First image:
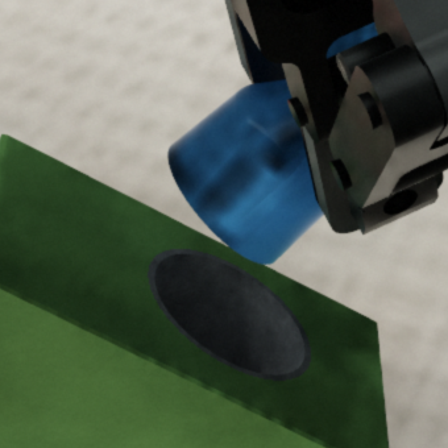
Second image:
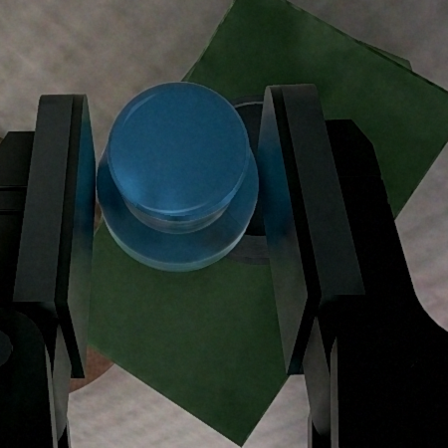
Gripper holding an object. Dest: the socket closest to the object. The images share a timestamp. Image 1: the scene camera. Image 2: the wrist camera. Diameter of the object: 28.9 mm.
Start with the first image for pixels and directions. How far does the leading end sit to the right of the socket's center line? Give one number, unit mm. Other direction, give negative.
-12.7

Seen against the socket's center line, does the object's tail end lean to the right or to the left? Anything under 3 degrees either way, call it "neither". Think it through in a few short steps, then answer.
Leading end at (222, 203)
10 mm back along its center line: (260, 170)
If it were straight, that would be at (249, 163)
The difference has a component of 12.9 px to the right
At about 5.45 px/mm, that's 12.9 / 5.45 = 2.4 mm
Its tail end leans asin(2.4 / 10) = 14° that way, so its leading end points to the left
So: Right

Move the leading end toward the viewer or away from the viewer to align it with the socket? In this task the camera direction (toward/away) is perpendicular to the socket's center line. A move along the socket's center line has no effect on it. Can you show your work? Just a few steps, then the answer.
Leading end at (222, 203), socket at (230, 312)
Gap along the axis ≈ 13.1 mm
Pushed straight in, it lands at (187, 255)
Its miss has a component of 22.3 px away from the viewer
Scale that way ≈ 2.52 px/mm
Offset = 22.3 / 2.52 = 8.8 mm
So: Toward

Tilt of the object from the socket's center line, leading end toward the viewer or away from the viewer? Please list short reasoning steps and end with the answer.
If it were straight, the object would be seen about 64° from end-on
It's seen about 70° from end-on
Its tail end leans 70 - 64 = 6° away from the viewer, so its leading end points toward the viewer
So: Toward

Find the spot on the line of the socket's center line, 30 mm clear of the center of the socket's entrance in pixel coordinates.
(315, 191)

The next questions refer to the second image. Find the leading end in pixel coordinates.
(176, 195)

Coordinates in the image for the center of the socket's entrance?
(258, 180)

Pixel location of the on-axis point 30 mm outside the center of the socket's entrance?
(258, 196)

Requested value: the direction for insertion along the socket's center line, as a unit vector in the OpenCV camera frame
[0.20, -0.06, 0.98]

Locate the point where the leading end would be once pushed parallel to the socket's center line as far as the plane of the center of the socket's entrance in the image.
(182, 188)
